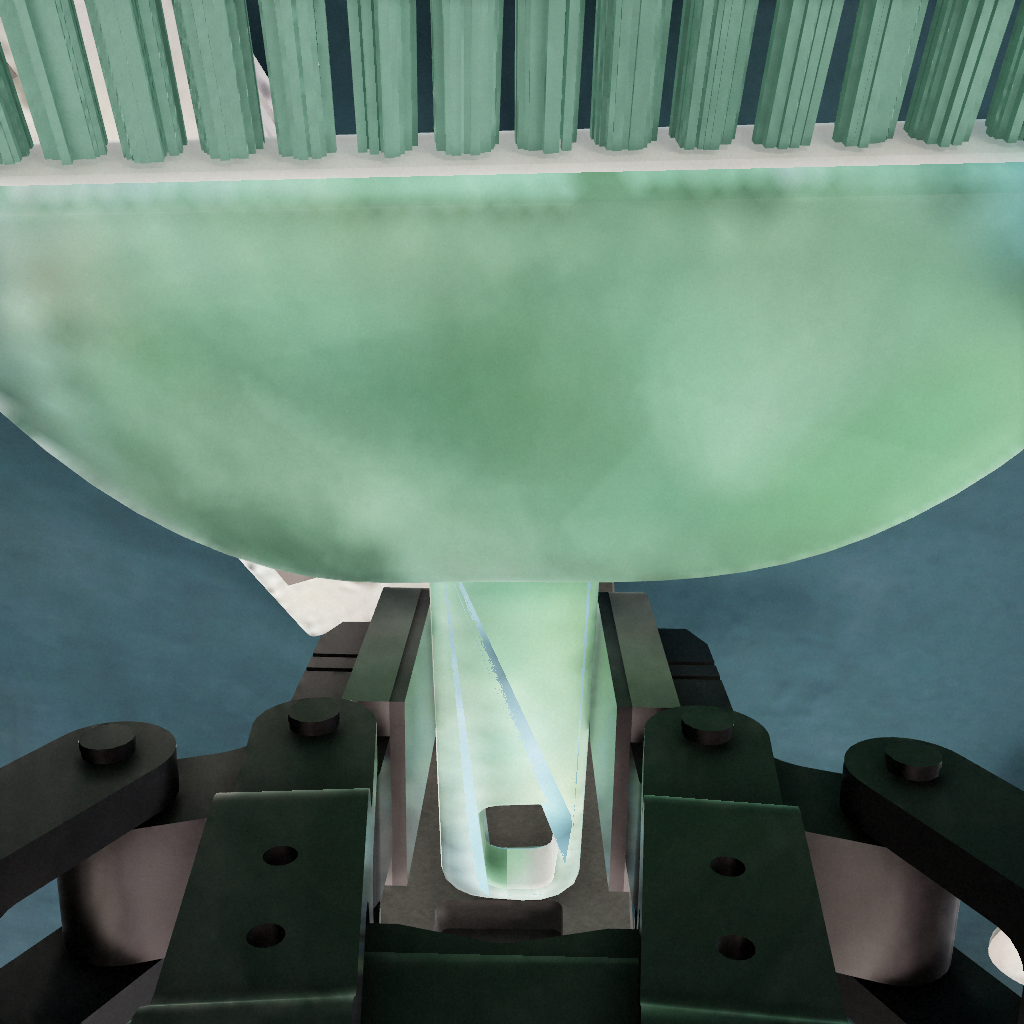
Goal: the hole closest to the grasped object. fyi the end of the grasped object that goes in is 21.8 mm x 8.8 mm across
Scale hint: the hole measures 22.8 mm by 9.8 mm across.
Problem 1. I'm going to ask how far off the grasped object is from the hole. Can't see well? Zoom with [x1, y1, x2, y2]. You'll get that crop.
[170, 394, 800, 1024]
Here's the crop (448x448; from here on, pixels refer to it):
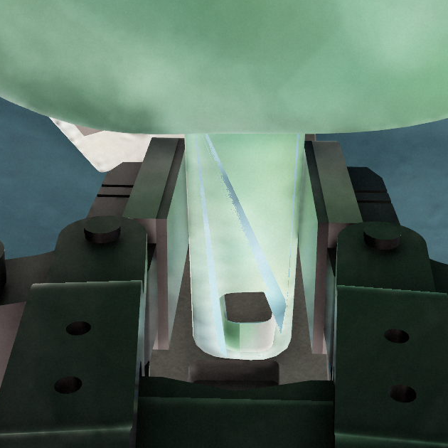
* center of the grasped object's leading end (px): (243, 345)
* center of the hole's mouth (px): (233, 378)
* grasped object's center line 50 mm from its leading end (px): (246, 203)
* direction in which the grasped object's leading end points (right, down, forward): [-0.01, 0.75, 0.66]
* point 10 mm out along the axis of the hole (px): (232, 359)
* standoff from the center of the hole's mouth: 19.9 mm
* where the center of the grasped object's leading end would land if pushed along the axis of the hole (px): (245, 384)
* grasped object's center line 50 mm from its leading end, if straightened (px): (238, 214)

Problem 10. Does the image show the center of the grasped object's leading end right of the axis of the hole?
yes

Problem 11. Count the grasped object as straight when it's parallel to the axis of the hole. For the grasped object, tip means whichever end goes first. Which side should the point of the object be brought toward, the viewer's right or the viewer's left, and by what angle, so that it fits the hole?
The viewer's right, 2°

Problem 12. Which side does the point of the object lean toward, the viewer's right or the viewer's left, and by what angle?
The viewer's left, 2°

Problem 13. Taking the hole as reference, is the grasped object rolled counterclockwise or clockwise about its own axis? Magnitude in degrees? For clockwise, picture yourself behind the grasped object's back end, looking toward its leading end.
counterclockwise, 1°

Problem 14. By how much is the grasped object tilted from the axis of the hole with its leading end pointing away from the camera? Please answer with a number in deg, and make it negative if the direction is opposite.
-3

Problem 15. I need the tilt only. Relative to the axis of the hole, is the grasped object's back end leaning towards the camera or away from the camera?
away
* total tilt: 4°
